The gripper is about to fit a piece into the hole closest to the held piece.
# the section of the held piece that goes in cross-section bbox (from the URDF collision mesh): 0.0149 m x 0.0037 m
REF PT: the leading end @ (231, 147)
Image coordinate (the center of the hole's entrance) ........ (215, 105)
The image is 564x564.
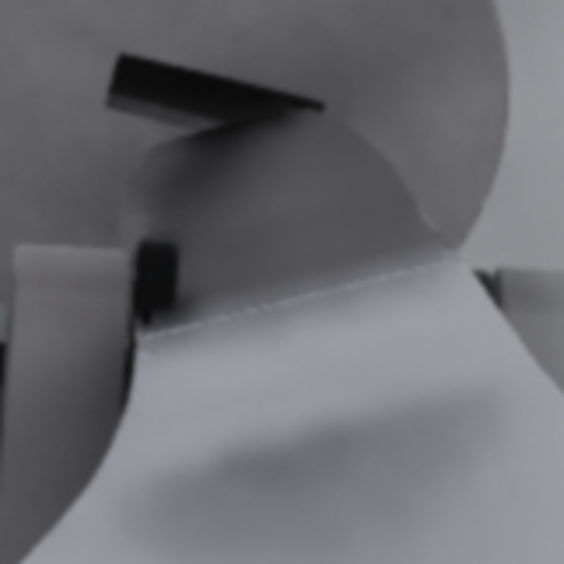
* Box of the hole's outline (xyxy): [103, 51, 326, 158]
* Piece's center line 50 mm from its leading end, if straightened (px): (315, 403)
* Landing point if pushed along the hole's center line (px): (229, 142)
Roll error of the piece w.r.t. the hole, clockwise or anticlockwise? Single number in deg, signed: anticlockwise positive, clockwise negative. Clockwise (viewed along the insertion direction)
+29.2
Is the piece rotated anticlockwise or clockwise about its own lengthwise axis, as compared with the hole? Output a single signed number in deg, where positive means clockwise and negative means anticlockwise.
-29.2
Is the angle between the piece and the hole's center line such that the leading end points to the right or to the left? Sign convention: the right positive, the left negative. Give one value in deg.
+0.1
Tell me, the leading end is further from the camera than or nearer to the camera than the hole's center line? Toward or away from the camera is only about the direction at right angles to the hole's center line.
Further
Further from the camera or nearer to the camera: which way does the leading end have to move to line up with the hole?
Nearer
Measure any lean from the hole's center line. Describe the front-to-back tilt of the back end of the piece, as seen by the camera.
Leaning toward the camera
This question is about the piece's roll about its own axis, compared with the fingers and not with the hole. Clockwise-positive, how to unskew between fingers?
+18.5°
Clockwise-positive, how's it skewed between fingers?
-18.5°
